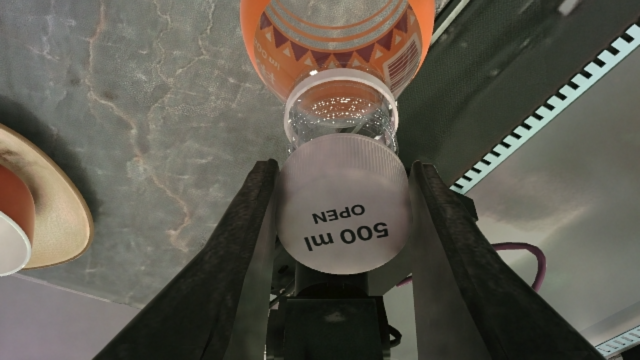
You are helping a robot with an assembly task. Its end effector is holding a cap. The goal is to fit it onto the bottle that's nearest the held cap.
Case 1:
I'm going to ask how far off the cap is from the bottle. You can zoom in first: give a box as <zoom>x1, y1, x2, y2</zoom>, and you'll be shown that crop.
<zoom>210, 70, 400, 260</zoom>
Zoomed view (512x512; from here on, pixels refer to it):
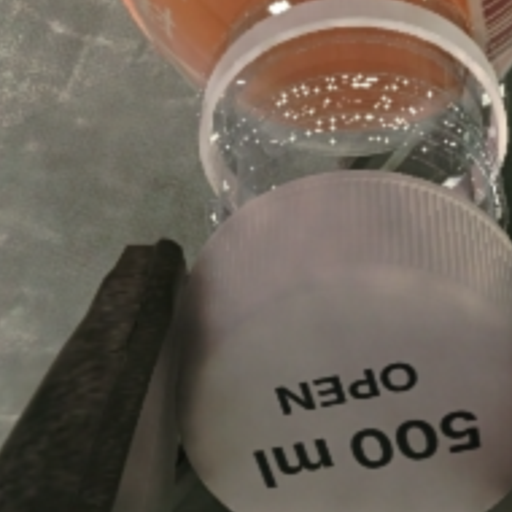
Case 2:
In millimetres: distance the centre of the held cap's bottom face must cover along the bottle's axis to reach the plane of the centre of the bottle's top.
8 mm
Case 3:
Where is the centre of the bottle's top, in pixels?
[353, 241]
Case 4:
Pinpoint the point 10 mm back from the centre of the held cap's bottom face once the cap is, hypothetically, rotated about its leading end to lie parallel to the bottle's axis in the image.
[360, 410]
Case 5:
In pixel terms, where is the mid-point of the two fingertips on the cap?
[360, 247]
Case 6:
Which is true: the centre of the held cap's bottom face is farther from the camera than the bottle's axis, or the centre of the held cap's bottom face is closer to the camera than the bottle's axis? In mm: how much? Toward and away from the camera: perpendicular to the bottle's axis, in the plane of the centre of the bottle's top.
2 mm farther
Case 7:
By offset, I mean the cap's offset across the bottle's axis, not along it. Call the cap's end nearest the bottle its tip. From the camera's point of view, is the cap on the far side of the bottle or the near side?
The far side
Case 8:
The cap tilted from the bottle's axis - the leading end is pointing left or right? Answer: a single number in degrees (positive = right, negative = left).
+0.4
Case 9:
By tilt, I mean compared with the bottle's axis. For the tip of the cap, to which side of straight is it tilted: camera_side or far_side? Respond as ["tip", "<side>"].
["tip", "far_side"]
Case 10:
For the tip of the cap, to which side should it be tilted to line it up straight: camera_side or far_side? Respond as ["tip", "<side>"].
["tip", "camera_side"]
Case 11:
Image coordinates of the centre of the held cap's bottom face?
[357, 320]
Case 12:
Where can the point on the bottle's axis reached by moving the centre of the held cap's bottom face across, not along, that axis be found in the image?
[356, 307]
